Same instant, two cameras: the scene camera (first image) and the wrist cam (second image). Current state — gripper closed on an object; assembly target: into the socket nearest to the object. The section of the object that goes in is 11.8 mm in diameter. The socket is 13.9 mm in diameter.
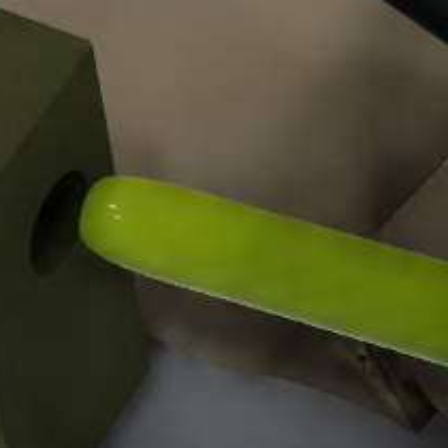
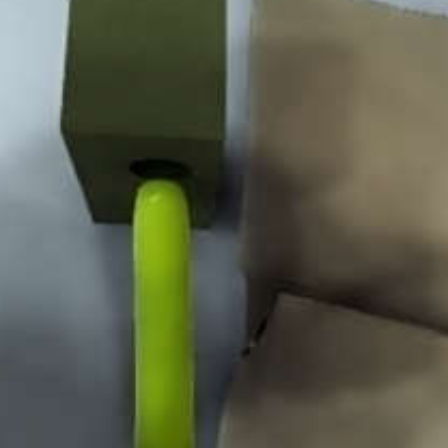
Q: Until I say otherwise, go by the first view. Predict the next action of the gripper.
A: Tilt the object's rear end 5° down in the image, pivoting on its leading end. Move the object 2.9 mm down in the image and 3.8 mm away from the camera. Then guide it straight in.

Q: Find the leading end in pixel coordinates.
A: (91, 210)

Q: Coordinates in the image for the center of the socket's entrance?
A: (59, 222)

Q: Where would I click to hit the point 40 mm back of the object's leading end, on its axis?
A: (392, 296)

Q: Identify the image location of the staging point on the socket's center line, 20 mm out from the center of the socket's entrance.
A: (198, 276)

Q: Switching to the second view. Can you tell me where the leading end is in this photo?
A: (160, 184)

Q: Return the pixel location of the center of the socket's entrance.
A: (159, 169)

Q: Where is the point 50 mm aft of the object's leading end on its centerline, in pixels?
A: (165, 417)

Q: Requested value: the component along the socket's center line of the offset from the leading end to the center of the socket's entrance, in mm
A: 5.1 mm

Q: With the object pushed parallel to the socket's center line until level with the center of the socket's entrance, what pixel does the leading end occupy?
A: (161, 162)

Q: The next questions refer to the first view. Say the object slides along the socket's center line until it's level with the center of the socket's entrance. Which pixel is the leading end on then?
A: (56, 196)

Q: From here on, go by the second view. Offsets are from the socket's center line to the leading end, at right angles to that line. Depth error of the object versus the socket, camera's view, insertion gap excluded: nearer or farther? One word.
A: nearer

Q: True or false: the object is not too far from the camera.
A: True

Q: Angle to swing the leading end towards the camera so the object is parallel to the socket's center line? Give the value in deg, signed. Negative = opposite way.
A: +1
